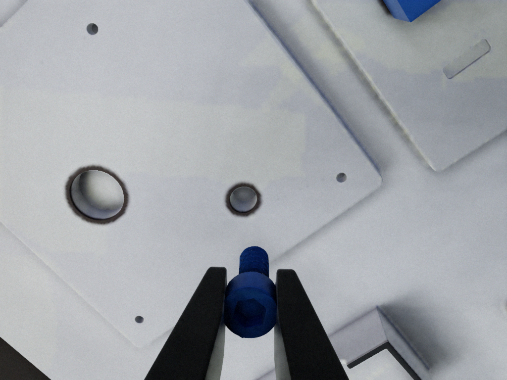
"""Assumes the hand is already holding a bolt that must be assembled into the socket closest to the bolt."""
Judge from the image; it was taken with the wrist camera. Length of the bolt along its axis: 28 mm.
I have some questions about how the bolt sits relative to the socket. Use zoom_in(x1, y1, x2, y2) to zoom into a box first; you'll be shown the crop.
zoom_in(140, 140, 350, 350)
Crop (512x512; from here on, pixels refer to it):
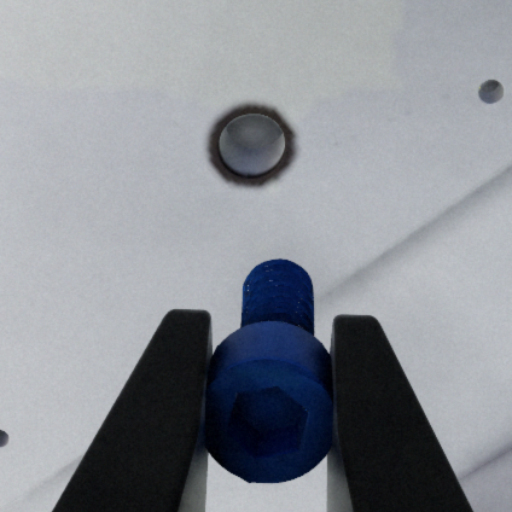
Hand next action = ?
Tilt the bolt's back end 5 degrees to the far side, pivoting on its leading end. Shift the bolt 5 mm left and 2 mm to the near side. Then slide it straight in.
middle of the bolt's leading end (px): [278, 289]
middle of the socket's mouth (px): [251, 146]
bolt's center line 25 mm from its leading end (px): [270, 405]
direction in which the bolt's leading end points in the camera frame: [0.03, -0.29, 0.96]
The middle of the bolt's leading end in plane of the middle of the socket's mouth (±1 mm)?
no
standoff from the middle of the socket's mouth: 33 mm
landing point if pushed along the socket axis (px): [287, 166]
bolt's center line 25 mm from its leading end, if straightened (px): [268, 427]
